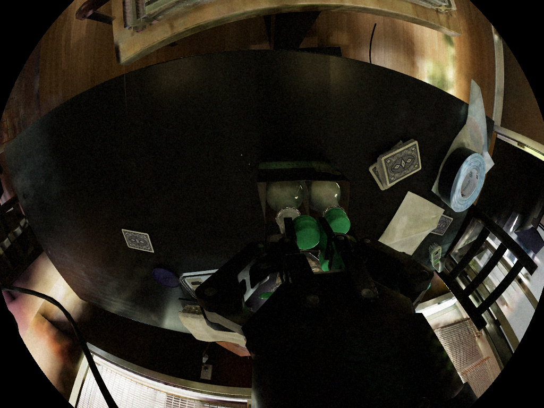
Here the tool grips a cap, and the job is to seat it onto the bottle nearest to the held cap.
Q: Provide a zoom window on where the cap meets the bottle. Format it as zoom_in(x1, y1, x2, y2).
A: zoom_in(250, 170, 350, 270)
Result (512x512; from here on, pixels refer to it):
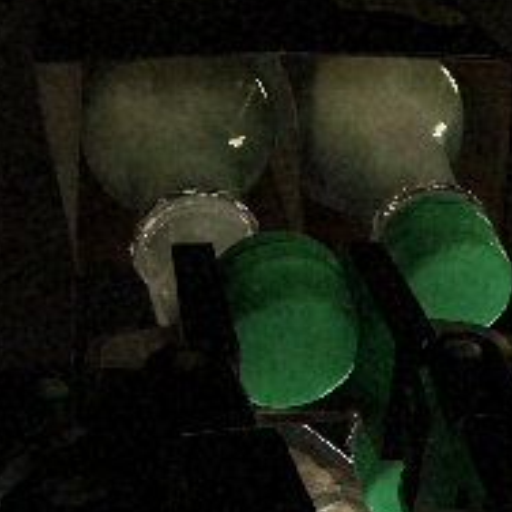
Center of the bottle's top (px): (203, 297)
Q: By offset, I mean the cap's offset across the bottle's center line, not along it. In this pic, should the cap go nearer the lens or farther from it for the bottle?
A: Farther
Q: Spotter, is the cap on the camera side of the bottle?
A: Yes
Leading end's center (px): (272, 288)
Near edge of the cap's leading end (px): (262, 231)
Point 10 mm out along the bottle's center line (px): (208, 330)
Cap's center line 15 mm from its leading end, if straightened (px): (285, 342)
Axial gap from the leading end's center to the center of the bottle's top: 10 mm
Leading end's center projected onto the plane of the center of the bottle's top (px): (264, 255)
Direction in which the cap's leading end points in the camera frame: [-0.02, -0.50, 0.87]
